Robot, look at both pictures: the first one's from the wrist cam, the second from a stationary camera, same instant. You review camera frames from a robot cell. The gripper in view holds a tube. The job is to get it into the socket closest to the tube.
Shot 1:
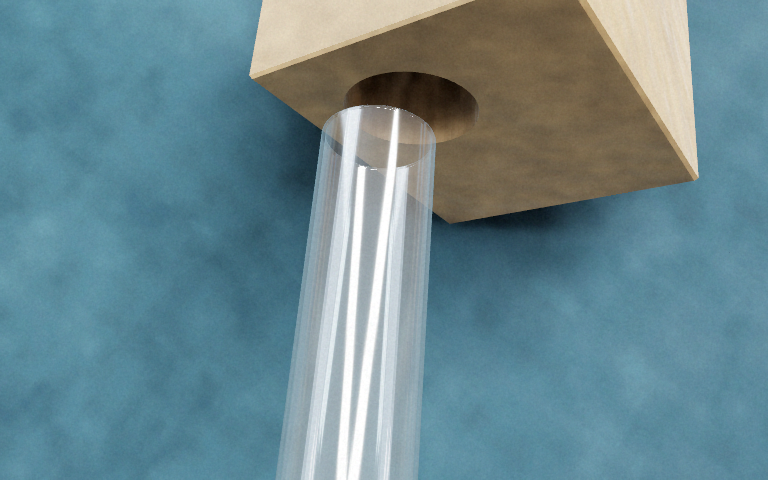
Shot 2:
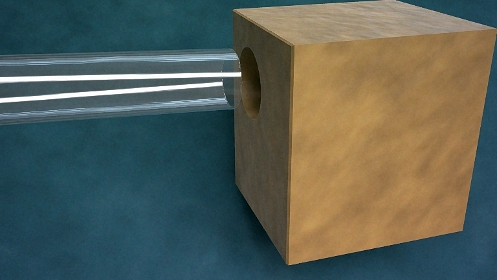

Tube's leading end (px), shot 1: (378,138)
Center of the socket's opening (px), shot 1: (411,110)
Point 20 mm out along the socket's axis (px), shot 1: (401,217)
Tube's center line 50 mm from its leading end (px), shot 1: (352,425)
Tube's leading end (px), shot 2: (232,78)
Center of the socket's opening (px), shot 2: (249,83)
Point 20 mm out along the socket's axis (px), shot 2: (188,89)
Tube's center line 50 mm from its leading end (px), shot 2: (73,86)
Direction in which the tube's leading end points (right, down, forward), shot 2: [0.93, -0.09, 0.35]
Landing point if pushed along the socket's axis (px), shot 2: (243,77)
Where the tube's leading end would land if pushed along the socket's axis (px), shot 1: (380,118)

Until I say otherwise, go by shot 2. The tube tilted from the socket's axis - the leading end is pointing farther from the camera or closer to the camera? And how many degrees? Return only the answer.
Farther, 4°

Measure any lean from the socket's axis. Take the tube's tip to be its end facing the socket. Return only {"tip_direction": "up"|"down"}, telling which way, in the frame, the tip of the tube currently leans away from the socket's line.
{"tip_direction": "down"}

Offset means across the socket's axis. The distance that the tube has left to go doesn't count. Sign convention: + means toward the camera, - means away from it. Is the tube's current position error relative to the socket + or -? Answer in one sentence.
The error is -.

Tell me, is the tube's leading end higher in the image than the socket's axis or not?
Yes
